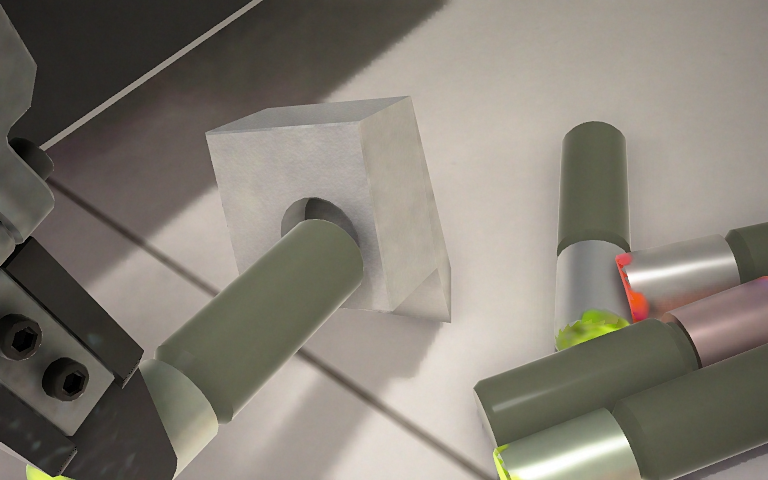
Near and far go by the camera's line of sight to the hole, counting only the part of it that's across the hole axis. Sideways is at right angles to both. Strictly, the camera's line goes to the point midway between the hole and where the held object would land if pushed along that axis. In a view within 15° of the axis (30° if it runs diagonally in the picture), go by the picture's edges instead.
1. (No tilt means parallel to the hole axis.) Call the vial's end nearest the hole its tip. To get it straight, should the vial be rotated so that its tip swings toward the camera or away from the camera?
Away from the camera
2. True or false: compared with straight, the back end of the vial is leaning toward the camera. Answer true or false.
false
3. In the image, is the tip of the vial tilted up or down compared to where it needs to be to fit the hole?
up
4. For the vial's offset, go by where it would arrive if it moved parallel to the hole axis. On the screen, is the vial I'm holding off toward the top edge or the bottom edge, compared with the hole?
bottom
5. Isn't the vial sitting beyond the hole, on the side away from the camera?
No
